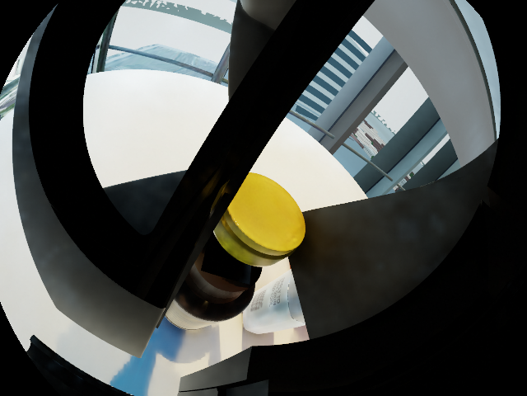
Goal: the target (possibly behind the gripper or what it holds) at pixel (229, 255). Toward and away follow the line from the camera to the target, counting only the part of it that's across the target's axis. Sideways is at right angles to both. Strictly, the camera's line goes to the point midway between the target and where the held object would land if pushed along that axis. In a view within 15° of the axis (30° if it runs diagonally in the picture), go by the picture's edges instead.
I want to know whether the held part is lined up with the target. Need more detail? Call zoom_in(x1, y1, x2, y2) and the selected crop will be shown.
zoom_in(150, 140, 320, 310)
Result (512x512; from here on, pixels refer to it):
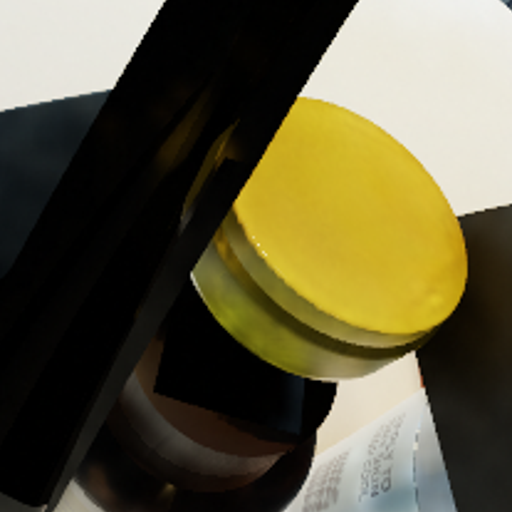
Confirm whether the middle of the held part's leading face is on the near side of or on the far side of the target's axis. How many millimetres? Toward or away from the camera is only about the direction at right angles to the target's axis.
16 mm to the far side
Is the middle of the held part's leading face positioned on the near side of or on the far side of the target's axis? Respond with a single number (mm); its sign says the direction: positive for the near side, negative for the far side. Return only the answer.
-16
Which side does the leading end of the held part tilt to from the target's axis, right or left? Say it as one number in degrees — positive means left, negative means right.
3
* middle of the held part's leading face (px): (308, 255)
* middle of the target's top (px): (239, 348)
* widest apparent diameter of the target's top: 225 px
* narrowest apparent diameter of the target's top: 185 px
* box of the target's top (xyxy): [127, 253, 339, 457]
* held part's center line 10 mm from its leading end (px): (343, 217)
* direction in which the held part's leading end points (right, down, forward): [-0.53, 0.60, 0.60]
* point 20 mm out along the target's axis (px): (301, 276)
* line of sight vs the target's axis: 33°
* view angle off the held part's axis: 45°
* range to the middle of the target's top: 8.4 cm
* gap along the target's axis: 7 mm
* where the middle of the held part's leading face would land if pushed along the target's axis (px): (287, 279)
